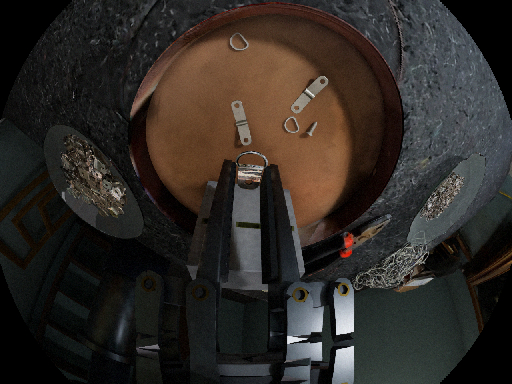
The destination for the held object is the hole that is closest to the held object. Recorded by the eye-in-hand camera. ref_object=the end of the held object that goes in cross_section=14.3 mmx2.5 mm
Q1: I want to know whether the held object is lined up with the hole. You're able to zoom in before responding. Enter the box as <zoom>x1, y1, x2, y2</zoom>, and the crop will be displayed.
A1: <zoom>180, 120, 310, 250</zoom>
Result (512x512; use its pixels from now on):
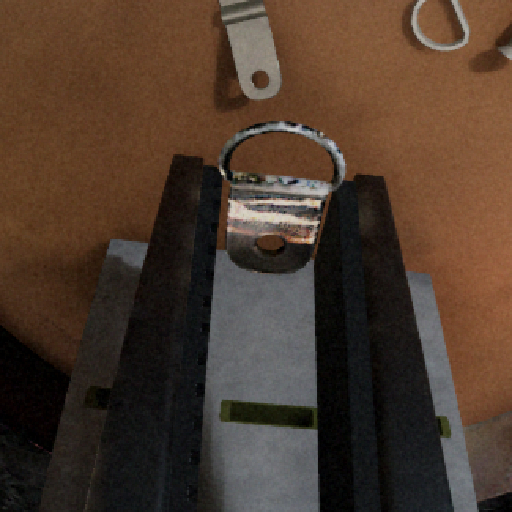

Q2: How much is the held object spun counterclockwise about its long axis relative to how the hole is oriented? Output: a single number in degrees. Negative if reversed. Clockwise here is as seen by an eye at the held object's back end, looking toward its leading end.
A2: -1

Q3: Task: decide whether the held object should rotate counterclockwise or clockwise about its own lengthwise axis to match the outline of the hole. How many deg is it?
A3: 1 degree counterclockwise

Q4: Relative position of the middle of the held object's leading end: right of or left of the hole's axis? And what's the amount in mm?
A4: 5.2 mm left

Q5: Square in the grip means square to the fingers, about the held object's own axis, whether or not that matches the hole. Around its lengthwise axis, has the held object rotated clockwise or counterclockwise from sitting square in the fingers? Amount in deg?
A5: 2 degrees clockwise

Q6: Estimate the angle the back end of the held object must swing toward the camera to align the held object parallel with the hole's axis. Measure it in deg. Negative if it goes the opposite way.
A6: -7

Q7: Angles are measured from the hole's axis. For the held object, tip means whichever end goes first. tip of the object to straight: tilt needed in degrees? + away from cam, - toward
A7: -7°

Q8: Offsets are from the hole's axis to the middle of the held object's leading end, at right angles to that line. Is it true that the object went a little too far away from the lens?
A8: Yes
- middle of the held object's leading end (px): [265, 272]
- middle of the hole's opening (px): [271, 414]
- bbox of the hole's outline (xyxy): [228, 402, 313, 427]
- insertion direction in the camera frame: [-0.14, 0.74, 0.65]
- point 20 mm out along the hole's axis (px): [284, 344]
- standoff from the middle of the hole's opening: 32.3 mm
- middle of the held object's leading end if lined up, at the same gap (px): [294, 291]
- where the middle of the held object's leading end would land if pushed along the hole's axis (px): [247, 396]
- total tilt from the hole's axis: 7 degrees
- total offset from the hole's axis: 6.4 mm
